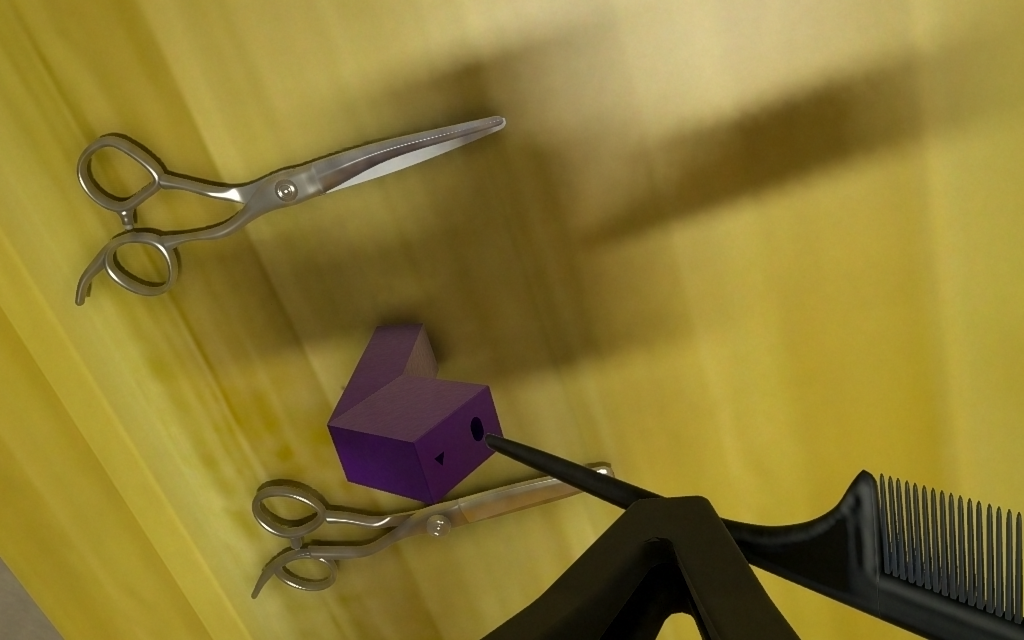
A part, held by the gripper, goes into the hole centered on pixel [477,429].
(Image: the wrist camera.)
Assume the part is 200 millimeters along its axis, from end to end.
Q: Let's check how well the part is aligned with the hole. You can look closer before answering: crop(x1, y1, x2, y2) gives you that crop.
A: crop(380, 310, 650, 580)
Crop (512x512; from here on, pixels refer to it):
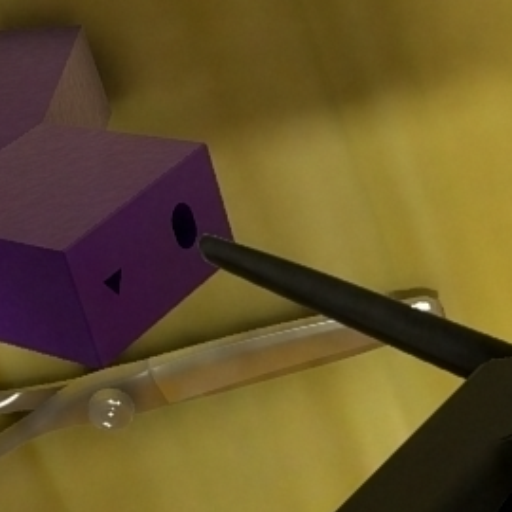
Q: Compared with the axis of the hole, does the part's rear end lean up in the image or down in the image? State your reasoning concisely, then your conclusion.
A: Leading end at [202, 246]
30 mm back along its center line: [360, 309]
If it were straight, that would be at [386, 280]
The difference has a component of 33.1 px down in the image
At about 8.52 px/mm, that's 33.1 / 8.52 = 3.9 mm
Its rear end leans asin(3.9 / 30) = 7° that way, so its leading end points up in the image
Answer: down
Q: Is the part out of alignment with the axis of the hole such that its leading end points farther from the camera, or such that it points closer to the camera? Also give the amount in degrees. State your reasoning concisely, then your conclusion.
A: If it were straight, the part would be seen about 49° from end-on
It's seen about 42° from end-on
Its rear end leans 49 - 42 = 7° closer to the camera, so its leading end points farther from the camera
Answer: farther, 7°
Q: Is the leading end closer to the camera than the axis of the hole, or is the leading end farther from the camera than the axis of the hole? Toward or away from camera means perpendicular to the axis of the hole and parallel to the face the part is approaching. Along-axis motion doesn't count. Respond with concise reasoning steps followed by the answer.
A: Leading end at [202, 246], hole at [184, 225]
Gap along the axis ≈ 19.7 mm
Pushed straight in, it lands at [98, 226]
Its miss has a component of 83.9 px closer to the camera
Scale that way ≈ 4.75 px/mm
Offset = 83.9 / 4.75 = 17.7 mm
Answer: closer
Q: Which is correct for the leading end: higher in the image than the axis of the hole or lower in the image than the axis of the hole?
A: lower
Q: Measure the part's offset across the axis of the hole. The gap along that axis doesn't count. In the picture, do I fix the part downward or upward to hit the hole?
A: Fix it upward in the picture.
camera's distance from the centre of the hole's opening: 23.2 cm
